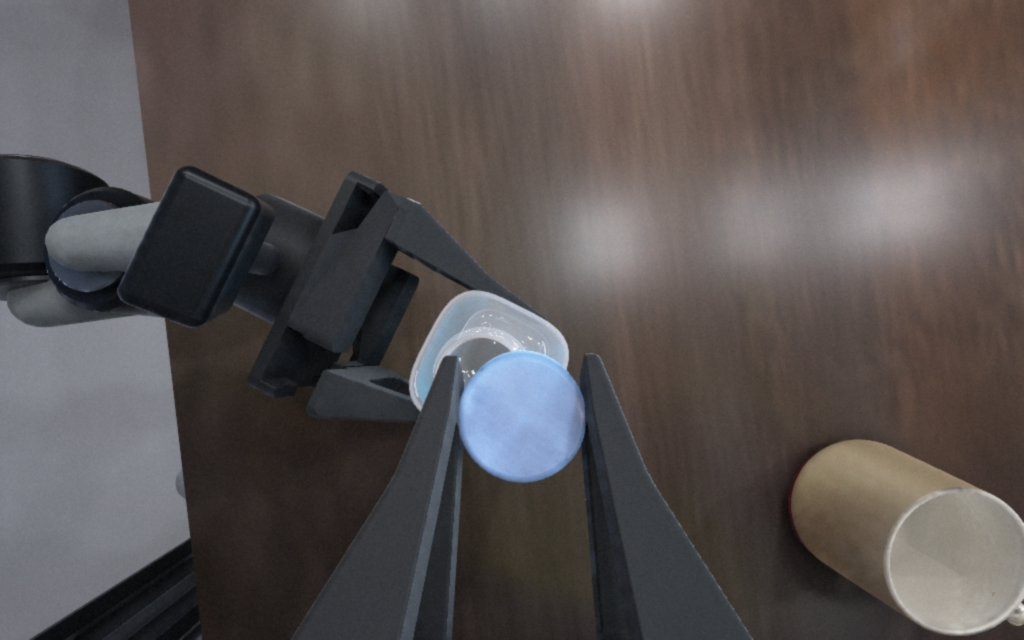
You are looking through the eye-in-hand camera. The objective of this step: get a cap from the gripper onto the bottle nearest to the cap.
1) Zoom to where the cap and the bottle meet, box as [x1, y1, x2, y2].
[380, 260, 690, 570]
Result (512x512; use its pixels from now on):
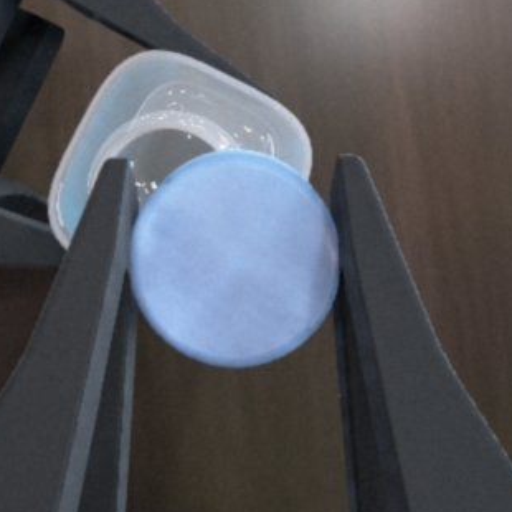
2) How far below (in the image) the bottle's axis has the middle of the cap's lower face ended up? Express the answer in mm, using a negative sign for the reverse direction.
5.7
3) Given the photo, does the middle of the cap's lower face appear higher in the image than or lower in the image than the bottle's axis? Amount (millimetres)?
Lower, 5.7 mm
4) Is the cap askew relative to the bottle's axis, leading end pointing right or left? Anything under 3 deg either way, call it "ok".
ok
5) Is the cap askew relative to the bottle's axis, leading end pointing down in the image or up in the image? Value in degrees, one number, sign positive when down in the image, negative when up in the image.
0
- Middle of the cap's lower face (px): (235,245)
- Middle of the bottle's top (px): (163,201)
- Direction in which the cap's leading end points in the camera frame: [0.03, 0.02, 1.00]
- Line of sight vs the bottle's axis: 7 deg
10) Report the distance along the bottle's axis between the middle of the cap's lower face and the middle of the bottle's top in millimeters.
Can't tell exactly from nearly end-on: probably 4 to 20 mm. A look from the side would settle it.
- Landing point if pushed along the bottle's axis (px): (234,234)
